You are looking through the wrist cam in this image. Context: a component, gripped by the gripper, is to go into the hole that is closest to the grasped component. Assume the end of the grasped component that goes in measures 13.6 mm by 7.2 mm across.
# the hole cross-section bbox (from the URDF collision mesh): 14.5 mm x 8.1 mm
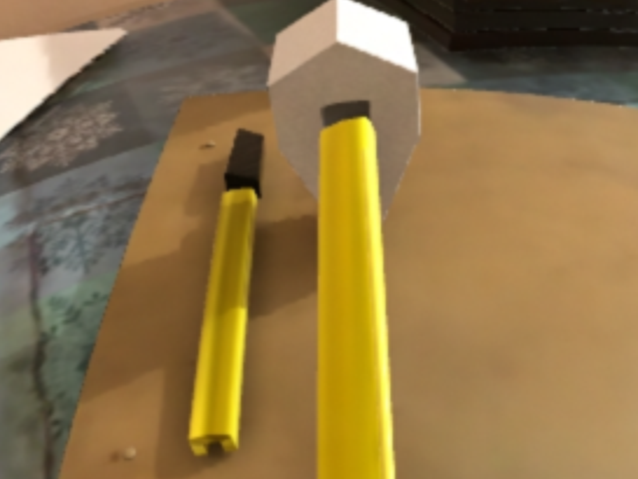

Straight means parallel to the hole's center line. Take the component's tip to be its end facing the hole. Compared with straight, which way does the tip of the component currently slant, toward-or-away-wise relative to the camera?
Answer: Toward the camera
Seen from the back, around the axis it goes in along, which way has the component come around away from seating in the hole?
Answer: Counterclockwise
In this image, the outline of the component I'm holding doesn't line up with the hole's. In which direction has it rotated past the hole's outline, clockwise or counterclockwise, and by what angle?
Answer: Counterclockwise, 17°.
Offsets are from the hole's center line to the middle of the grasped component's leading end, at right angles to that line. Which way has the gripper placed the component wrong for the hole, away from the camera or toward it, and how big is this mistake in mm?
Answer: Toward the camera, 8 mm.
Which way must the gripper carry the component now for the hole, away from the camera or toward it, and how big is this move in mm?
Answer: Away from the camera, 8 mm.
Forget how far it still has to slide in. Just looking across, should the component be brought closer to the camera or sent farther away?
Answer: farther away
